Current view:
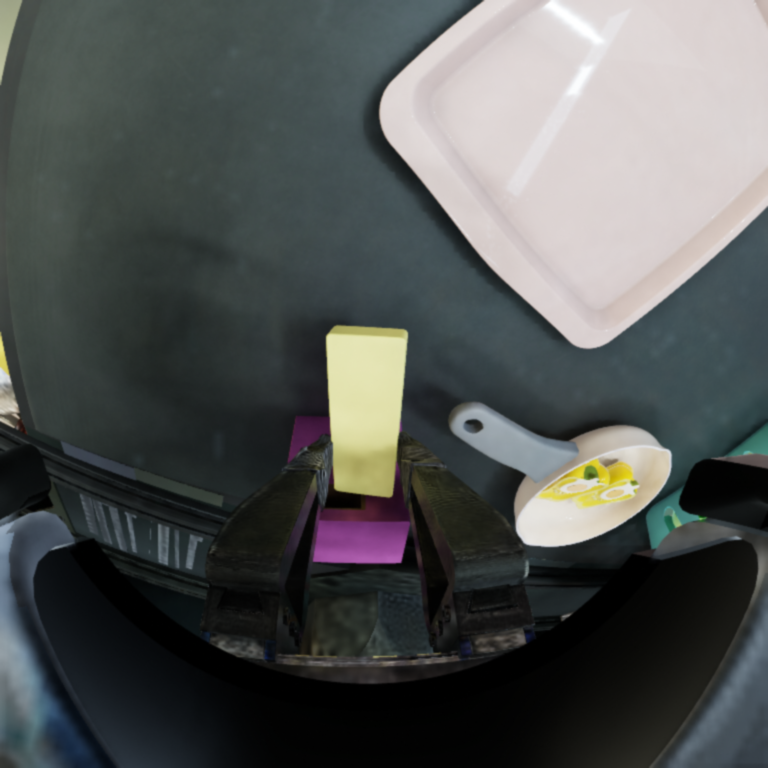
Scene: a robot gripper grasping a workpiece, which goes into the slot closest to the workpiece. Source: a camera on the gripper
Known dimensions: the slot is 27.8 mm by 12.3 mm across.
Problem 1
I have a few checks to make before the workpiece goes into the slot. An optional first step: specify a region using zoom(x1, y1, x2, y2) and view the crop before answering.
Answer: zoom(240, 340, 510, 610)
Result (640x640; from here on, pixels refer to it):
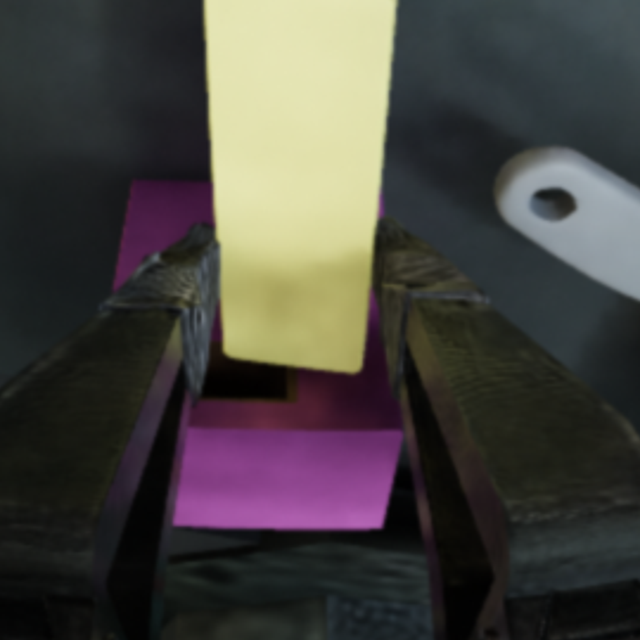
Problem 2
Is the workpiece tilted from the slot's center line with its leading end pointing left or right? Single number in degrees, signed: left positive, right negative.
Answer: -1
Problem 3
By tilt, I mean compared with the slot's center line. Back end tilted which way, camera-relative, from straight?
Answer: Away from the camera.
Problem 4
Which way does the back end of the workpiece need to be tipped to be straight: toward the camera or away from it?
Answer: The back end needs to be tipped toward the camera.
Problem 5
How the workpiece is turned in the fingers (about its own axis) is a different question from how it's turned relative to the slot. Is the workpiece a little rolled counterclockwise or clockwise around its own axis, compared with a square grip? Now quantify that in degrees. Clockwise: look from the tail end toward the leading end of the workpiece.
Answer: Clockwise, 10 degrees
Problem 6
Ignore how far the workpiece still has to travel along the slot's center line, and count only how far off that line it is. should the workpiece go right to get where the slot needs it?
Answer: no
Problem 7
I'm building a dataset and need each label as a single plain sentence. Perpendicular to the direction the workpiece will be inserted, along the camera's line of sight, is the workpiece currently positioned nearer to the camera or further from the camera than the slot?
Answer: It is positioned further from the camera.
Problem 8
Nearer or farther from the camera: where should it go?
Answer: nearer
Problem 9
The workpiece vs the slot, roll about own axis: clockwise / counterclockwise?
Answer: Clockwise
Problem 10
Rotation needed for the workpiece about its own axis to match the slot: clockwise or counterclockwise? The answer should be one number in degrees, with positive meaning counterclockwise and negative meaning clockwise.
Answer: 9
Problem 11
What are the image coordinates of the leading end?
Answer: (295, 348)
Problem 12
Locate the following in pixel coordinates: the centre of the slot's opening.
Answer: (214, 370)
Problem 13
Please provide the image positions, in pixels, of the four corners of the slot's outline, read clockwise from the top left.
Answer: (144, 341), (288, 345), (288, 399), (137, 394)
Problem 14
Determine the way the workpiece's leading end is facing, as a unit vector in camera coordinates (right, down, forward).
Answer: [-0.04, 0.85, 0.53]
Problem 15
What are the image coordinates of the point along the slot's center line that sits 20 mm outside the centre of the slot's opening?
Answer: (209, 305)
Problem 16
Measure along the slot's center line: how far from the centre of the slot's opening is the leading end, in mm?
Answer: 1.7 mm
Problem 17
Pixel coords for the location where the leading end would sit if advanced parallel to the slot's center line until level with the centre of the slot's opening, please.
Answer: (295, 354)
